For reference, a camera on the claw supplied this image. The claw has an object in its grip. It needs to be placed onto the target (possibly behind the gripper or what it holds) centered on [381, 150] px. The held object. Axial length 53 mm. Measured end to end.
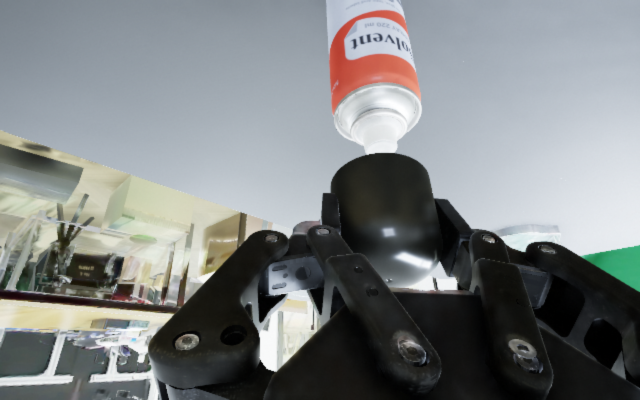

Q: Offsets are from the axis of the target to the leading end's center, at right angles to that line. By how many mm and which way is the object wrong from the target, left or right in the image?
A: 4 mm left

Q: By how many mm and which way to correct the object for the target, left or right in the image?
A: 4 mm right

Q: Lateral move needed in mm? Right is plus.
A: 4 mm

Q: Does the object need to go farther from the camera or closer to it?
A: Closer to the camera, by 3 mm.

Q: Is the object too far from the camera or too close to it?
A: Too far from the camera, by 3 mm.

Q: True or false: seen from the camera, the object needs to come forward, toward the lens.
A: True

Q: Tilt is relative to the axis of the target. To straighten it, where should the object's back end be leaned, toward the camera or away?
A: It should be leaned away from the camera.
